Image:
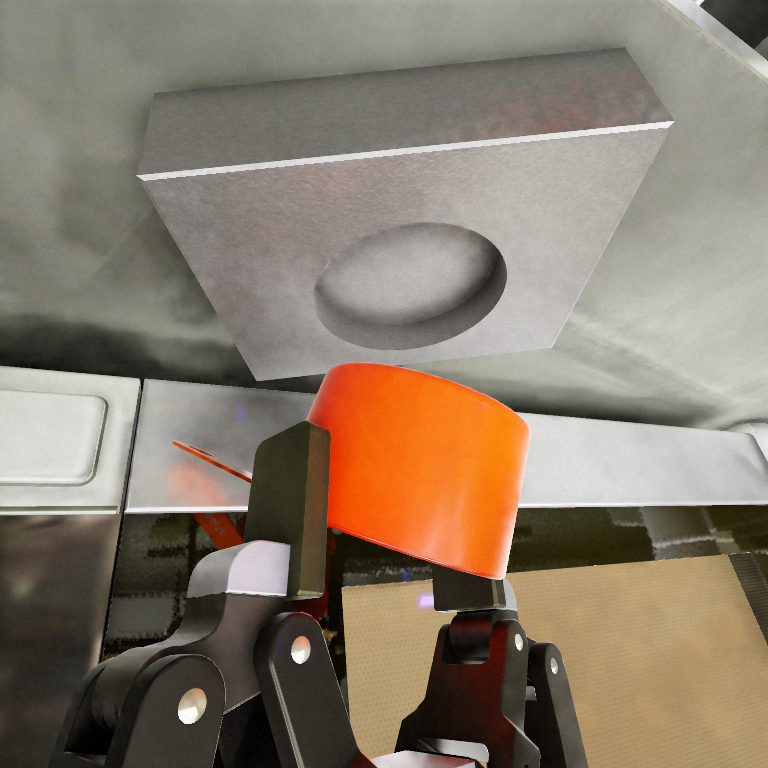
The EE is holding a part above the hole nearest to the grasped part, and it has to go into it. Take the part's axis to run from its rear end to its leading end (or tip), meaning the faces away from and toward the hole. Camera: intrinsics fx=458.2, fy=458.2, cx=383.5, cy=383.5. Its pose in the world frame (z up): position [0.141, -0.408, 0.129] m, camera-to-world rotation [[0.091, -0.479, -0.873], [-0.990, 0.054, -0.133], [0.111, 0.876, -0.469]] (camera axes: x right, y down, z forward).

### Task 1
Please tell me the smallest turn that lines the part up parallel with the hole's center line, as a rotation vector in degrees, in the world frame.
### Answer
[23, 15, 0]
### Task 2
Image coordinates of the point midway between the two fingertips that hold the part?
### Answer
[388, 448]
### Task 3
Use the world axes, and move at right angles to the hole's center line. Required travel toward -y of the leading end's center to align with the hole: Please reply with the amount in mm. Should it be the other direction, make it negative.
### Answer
0.6
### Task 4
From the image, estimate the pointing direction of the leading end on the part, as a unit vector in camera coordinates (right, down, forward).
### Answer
[0.31, -0.92, 0.24]
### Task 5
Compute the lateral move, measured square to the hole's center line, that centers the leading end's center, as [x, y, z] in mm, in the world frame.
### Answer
[-0.2, -0.6, 0.0]
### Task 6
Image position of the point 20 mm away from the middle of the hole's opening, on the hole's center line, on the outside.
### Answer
[419, 348]
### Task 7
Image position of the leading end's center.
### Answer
[426, 402]
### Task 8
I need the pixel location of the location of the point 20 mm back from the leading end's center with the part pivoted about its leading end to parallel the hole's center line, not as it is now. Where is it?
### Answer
[438, 467]
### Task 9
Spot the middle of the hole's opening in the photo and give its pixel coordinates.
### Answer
[410, 297]
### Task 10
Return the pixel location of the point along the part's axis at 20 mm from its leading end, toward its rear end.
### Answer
[406, 467]
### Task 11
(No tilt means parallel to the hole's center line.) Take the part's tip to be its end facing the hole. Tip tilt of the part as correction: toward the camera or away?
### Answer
As correction, the tip should be tilted 10° away from the camera.
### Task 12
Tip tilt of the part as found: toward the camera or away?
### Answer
As found, the tip is tilted 10° toward the camera.
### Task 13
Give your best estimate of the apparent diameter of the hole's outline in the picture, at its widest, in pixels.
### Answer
196
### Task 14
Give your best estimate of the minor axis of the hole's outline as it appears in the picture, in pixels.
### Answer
124
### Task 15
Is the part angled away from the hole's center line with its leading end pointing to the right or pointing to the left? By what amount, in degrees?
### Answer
26° right
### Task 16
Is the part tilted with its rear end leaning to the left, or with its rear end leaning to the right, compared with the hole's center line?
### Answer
left
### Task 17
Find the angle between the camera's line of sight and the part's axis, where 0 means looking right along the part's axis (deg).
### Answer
76
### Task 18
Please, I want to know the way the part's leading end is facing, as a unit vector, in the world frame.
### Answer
[0.26, -0.39, -0.89]
